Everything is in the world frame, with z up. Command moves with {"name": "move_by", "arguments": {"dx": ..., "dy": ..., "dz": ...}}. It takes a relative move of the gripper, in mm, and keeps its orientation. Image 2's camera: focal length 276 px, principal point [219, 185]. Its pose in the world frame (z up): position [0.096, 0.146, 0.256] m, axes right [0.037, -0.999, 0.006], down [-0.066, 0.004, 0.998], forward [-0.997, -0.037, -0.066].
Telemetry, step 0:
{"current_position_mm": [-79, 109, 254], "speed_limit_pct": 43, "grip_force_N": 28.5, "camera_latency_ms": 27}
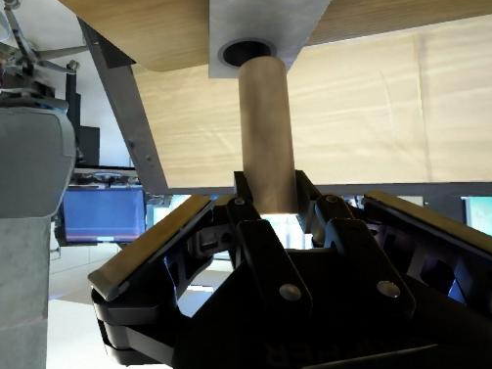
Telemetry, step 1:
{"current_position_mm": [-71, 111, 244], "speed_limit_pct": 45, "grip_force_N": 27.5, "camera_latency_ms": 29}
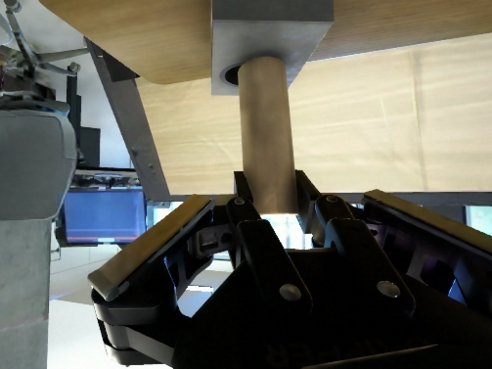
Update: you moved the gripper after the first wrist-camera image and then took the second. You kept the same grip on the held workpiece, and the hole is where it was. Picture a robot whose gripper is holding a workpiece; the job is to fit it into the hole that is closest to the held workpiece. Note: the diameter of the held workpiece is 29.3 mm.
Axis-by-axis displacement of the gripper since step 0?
[8, 2, -10]
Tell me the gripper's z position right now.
244
